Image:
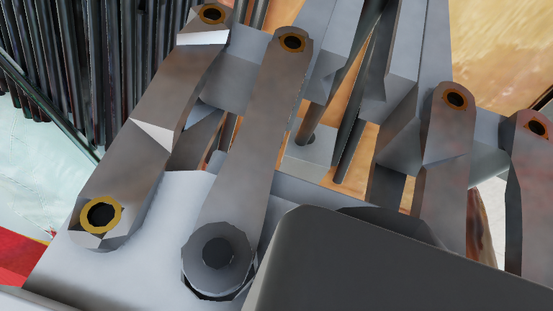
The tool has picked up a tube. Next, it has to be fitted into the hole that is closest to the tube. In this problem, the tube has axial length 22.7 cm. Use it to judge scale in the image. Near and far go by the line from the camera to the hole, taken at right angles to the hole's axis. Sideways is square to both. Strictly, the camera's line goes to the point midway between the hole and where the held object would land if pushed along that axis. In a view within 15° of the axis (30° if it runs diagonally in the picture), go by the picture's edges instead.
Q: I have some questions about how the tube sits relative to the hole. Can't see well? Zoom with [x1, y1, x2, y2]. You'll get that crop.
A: [250, 100, 350, 200]
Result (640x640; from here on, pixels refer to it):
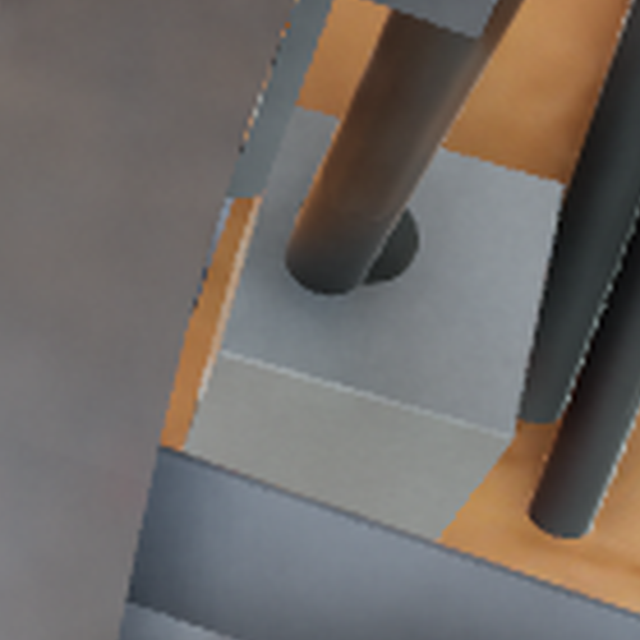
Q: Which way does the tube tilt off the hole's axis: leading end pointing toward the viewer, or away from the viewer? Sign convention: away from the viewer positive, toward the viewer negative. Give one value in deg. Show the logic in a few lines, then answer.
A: If it were straight, the tube would be seen about 29° from end-on
It's seen about 23° from end-on
Its rear end leans 29 - 23 = 6° toward the viewer, so its leading end points away from the viewer
So: +6
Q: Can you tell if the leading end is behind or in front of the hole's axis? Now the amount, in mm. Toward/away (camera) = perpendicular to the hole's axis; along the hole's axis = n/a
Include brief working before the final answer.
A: Leading end at (326, 259), hole at (357, 231)
Gap along the axis ≈ 4.4 mm
Pushed straight in, it lands at (319, 273)
Its miss has a component of 53.9 px toward the viewer
Scale that way ≈ 6.38 px/mm
Offset = 53.9 / 6.38 = 8.4 mm
So: in front, 8.4 mm
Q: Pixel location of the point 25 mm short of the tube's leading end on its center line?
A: (361, 189)
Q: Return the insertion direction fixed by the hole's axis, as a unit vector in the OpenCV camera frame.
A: [-0.12, 0.41, 0.90]
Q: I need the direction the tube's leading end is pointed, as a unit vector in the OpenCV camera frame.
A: [-0.10, 0.30, 0.95]
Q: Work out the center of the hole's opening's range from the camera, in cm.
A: 27.8 cm
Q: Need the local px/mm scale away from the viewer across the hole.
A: 6.3
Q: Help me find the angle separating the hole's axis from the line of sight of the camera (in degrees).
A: 30°
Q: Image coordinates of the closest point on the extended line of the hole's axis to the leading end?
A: (364, 216)
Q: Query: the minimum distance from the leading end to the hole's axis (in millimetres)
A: 8.8 mm
